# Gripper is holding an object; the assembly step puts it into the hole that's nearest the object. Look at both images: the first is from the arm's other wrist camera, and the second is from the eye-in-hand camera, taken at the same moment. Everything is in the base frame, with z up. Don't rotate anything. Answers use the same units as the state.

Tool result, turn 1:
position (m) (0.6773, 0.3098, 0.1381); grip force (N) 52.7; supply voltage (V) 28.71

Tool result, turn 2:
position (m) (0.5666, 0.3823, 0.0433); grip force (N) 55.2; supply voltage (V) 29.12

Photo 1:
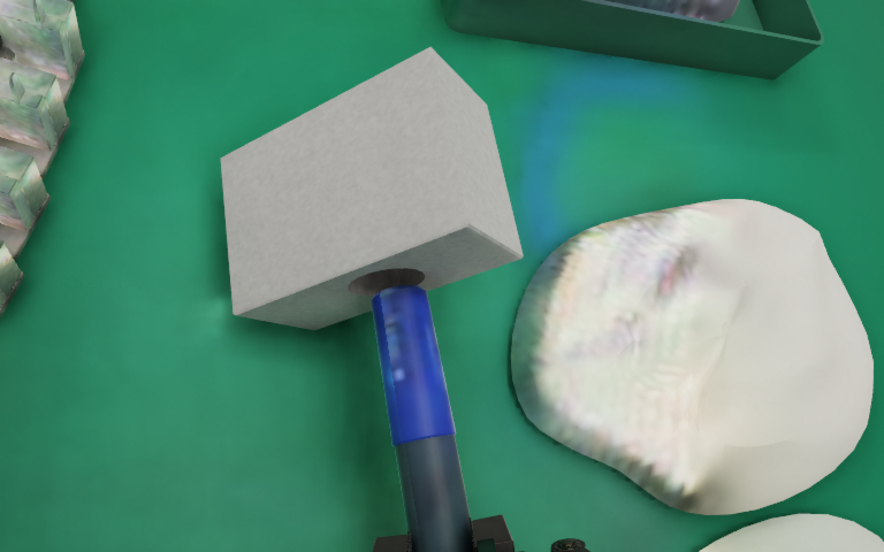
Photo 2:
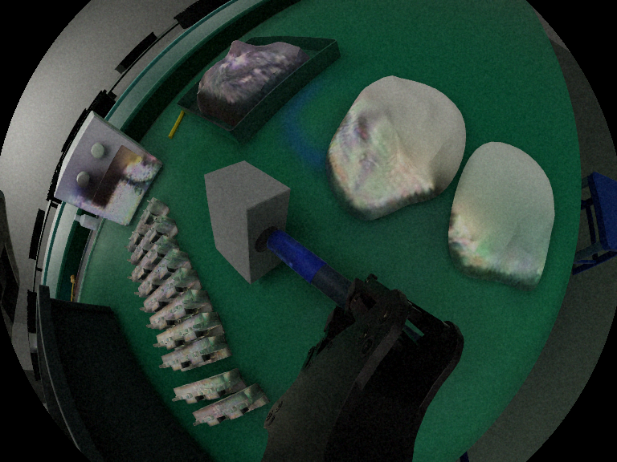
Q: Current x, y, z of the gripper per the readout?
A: (0.5666, 0.3823, 0.0433)
